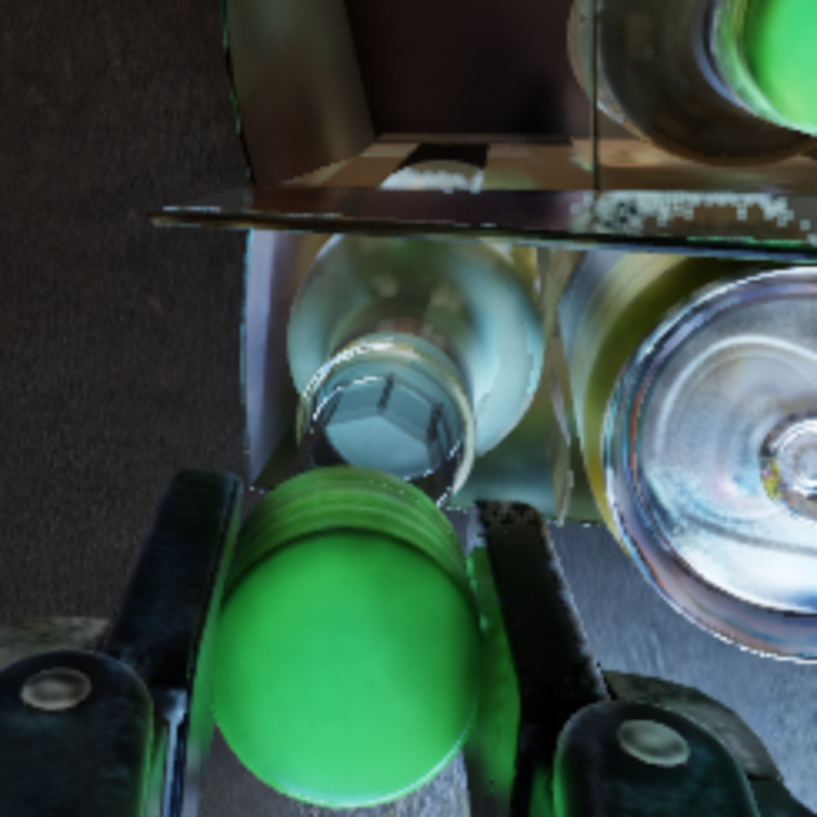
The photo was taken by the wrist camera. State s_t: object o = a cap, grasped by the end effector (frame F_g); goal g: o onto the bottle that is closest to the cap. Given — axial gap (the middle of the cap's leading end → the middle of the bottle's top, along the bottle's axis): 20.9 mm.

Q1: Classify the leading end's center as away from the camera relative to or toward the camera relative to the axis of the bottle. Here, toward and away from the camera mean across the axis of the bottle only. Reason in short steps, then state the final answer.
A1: Leading end at [345, 586], bottle at [369, 485]
Gap along the axis ≈ 20.9 mm
Pushed straight on, it lands at [371, 503]
Its miss has a component of 16.1 px away from the camera
Scale that way ≈ 7.7 px/mm
Offset = 16.1 / 7.7 = 2.1 mm
=> away
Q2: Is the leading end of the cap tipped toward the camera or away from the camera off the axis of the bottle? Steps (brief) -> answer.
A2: Leading end at [345, 586]
10 mm back along its center line: [346, 629]
If it were straight, that would be at [330, 637]
The difference has a component of 11.4 px toward the camera
At about 9.79 px/mm, that's 11.4 / 9.79 = 1.2 mm
Its rear end leans asin(1.2 / 10) = 7° that way, so its leading end points away from the camera
=> away
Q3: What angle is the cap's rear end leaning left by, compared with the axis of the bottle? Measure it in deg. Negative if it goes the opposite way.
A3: -7
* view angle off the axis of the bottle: 24 degrees
